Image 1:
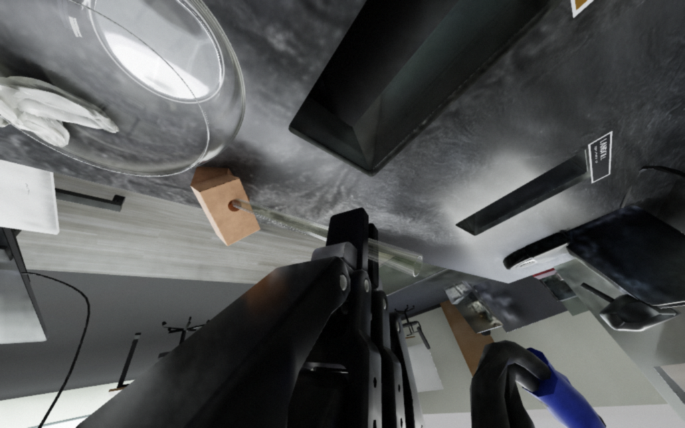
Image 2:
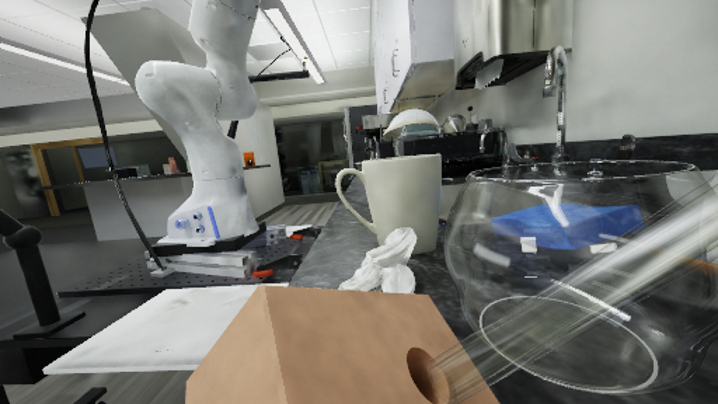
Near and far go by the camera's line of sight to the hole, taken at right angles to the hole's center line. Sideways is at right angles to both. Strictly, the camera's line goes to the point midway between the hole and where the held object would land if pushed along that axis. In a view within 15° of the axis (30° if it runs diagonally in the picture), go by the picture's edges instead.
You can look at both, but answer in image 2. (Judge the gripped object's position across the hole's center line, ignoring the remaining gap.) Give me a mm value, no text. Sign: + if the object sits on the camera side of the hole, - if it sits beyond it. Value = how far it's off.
-2
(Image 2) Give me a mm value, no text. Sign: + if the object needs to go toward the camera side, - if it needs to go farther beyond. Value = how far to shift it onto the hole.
2
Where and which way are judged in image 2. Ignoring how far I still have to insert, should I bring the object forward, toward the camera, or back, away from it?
I should bring it forward.
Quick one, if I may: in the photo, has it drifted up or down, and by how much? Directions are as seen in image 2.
Down, 3 mm
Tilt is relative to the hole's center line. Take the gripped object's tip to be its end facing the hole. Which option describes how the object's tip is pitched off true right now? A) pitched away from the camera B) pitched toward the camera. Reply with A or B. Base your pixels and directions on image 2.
B
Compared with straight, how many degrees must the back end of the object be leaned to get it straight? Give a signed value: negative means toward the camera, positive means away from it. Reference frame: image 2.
-2.9°
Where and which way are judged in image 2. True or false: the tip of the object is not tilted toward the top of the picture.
False
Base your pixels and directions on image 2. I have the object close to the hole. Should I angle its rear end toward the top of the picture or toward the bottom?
Top
